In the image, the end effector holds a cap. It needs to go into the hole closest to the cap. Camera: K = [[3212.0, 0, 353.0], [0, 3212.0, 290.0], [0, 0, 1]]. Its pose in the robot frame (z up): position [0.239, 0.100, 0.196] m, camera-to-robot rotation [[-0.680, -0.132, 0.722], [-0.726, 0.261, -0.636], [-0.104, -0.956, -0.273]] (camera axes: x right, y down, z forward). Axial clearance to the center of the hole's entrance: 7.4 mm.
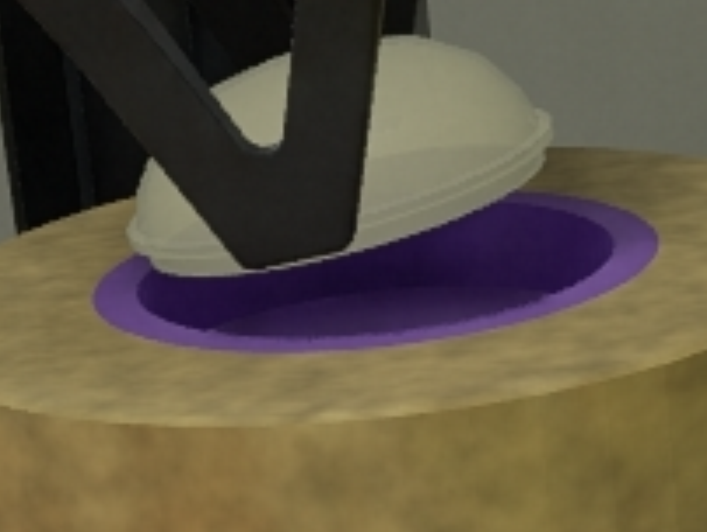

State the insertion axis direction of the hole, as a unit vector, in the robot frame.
[0.00, 0.00, -1.00]

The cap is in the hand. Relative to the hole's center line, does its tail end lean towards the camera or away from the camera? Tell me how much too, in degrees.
2° away

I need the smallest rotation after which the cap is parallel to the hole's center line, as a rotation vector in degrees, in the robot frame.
[5, -7, 0]

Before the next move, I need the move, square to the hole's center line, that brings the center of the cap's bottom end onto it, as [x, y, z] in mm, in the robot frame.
[-4.8, 0.5, 0.0]

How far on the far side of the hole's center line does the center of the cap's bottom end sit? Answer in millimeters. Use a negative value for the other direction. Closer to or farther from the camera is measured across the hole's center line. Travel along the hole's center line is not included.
3.9
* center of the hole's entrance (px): (374, 264)
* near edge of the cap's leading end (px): (350, 253)
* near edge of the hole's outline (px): (383, 333)
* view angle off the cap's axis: 78°
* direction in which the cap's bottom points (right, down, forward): [0.25, 0.94, 0.24]
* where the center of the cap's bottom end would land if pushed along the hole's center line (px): (352, 259)
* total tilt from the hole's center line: 9°
